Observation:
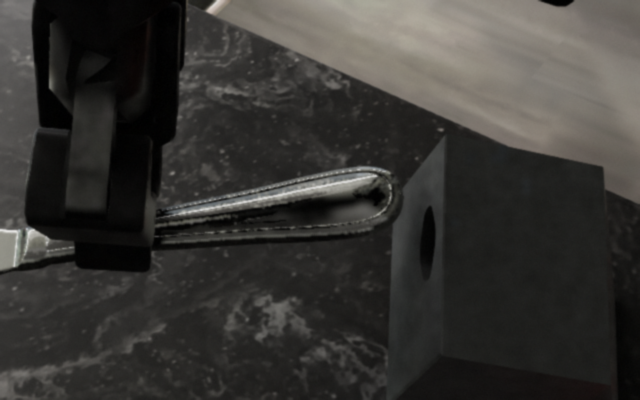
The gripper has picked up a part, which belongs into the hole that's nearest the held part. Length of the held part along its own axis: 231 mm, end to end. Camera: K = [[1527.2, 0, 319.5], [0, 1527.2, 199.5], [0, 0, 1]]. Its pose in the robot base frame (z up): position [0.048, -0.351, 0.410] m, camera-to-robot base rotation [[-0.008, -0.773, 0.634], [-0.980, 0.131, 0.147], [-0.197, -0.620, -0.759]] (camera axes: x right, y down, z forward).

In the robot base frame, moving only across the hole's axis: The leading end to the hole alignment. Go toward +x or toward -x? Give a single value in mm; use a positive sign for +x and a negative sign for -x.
-16.3

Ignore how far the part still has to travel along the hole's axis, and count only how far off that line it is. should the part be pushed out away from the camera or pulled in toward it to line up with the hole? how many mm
pulled in toward the camera, 11.0 mm

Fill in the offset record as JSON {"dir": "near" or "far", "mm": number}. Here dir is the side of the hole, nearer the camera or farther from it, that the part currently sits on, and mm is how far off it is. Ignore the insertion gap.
{"dir": "far", "mm": 11.0}
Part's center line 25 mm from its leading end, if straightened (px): (318, 178)
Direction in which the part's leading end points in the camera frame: [0.97, -0.14, -0.21]
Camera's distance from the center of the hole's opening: 42.5 cm
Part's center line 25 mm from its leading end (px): (317, 207)
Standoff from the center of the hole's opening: 6.4 mm
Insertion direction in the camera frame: [0.95, 0.19, 0.24]
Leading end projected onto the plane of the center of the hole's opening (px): (423, 199)

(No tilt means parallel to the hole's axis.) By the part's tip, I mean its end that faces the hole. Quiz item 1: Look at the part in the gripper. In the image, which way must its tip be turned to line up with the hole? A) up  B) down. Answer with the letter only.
B

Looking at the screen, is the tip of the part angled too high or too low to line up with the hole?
Too high
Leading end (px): (402, 195)

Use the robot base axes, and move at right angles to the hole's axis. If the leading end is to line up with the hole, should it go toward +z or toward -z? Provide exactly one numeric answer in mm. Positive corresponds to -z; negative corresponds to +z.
-0.5

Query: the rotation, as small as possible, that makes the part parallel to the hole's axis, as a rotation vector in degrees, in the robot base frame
[32, -1, 2]

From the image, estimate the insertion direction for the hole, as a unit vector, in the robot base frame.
[0.00, -0.87, -0.49]

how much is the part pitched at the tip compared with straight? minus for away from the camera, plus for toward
+27°
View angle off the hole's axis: 72°

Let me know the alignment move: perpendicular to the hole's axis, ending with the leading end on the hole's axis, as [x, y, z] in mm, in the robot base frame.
[-16.3, -0.3, 0.5]

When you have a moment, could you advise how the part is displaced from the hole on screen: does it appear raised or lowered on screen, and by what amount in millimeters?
Raised, 12.0 mm
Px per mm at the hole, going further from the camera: 1.1
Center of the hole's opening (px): (427, 243)
